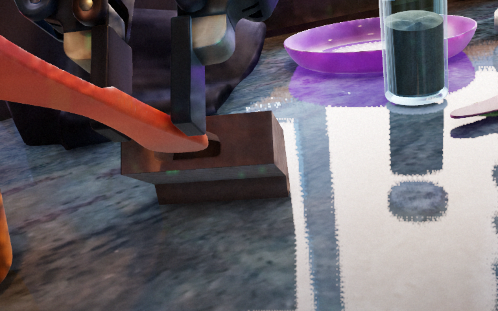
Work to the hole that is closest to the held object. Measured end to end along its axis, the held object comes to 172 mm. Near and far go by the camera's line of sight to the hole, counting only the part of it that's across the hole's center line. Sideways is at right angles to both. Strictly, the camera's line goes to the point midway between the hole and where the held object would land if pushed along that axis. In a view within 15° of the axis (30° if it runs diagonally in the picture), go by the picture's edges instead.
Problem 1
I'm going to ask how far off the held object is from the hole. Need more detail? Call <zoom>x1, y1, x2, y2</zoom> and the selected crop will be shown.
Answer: <zoom>80, 40, 270, 230</zoom>
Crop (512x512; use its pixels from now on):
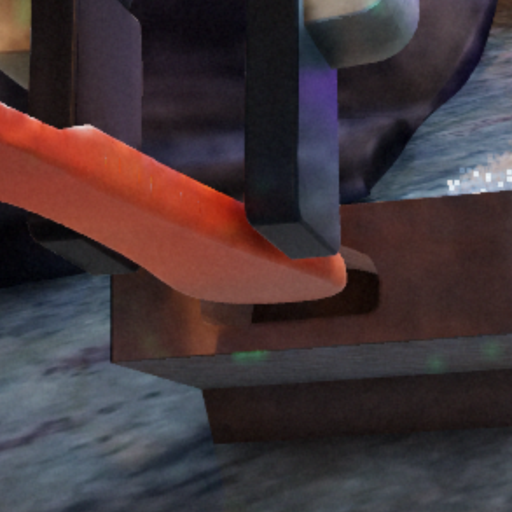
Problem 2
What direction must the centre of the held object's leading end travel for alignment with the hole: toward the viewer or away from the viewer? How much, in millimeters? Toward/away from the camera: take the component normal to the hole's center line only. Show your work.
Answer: Leading end at (291,277), hole at (288,279)
Gap along the axis ≈ 1.0 mm
Pushed straight in, it lands at (293,278)
Its miss has a component of 4.0 px toward the viewer
Scale that way ≈ 5.87 px/mm
Offset = 4.0 / 5.87 = 0.7 mm
Answer: 0.7 mm away
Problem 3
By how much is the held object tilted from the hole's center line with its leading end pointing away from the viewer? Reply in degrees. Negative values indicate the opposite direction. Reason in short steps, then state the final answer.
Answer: If it were straight, the held object would be seen about 21° from end-on
It's seen about 19° from end-on
Its tail end leans 21 - 19 = 2° toward the viewer, so its leading end points away from the viewer
Answer: +2
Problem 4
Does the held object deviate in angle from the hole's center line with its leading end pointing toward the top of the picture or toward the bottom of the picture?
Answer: up
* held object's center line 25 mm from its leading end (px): (239,253)
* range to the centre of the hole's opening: 22.2 cm
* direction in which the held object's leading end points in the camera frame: [0.18, 0.11, 0.98]
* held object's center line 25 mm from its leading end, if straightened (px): (237,245)
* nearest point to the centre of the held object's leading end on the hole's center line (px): (286,277)
